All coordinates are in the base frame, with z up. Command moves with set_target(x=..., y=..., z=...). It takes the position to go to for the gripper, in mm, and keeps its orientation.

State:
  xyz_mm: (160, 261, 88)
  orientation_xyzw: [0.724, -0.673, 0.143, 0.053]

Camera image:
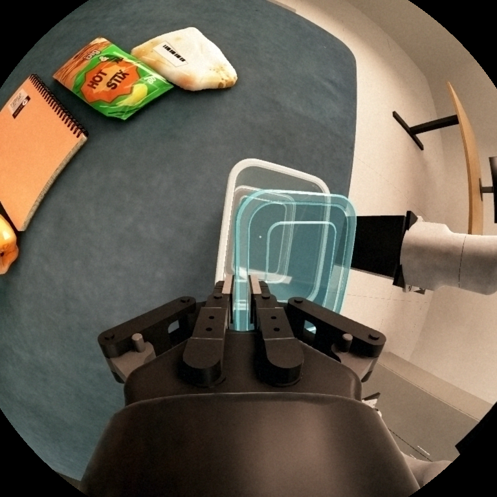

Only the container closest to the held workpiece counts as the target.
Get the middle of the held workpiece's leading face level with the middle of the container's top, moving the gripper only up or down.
set_target(x=160, y=261, z=67)
